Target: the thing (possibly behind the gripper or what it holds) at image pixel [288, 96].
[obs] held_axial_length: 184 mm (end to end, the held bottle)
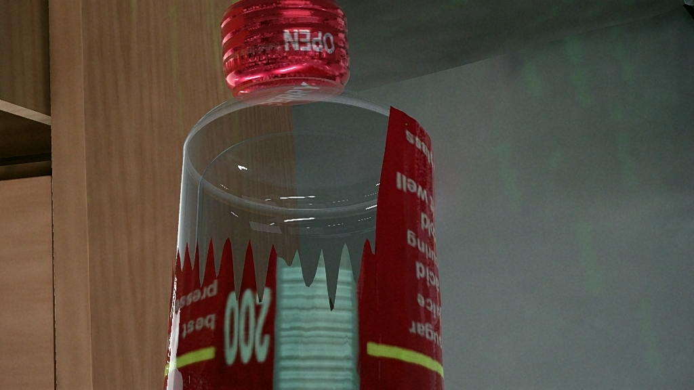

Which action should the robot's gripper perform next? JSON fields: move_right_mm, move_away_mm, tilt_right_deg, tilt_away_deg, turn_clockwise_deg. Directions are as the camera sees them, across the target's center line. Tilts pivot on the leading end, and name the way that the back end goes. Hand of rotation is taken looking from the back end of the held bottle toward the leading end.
{"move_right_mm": -3.7, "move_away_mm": 0.2, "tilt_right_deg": 4, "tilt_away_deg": 20, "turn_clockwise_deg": 0}
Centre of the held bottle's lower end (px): [308, 144]
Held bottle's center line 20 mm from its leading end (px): [307, 227]
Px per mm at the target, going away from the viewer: 1.1
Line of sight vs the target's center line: 75.9°
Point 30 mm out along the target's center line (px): [297, 230]
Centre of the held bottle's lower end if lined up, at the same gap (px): [292, 145]
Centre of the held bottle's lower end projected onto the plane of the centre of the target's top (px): [305, 95]
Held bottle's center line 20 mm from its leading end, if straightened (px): [314, 235]
